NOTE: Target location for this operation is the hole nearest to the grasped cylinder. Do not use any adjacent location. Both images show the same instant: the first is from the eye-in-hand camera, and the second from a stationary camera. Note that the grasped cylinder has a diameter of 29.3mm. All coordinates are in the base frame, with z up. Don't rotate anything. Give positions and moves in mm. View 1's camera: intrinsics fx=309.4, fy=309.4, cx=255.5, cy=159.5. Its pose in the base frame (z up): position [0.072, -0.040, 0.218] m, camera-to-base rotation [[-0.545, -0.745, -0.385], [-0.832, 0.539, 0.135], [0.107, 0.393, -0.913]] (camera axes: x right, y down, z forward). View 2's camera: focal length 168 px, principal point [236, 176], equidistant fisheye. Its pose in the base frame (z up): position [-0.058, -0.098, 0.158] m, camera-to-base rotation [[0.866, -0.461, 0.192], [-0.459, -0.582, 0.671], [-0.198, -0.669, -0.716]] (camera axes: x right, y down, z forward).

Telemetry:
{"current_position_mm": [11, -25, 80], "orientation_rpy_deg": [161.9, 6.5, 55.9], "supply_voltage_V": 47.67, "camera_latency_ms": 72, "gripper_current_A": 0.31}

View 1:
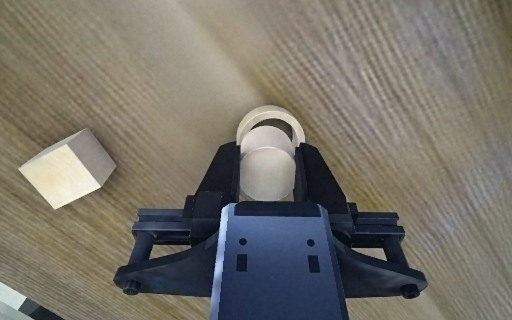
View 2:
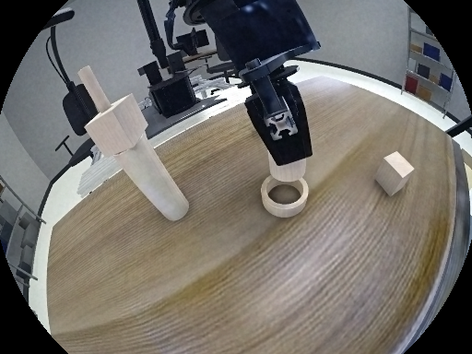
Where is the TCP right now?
[11, -25, 80]
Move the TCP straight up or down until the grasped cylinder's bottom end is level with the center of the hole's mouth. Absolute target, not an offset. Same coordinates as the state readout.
[11, -25, 64]
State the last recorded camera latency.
72 ms
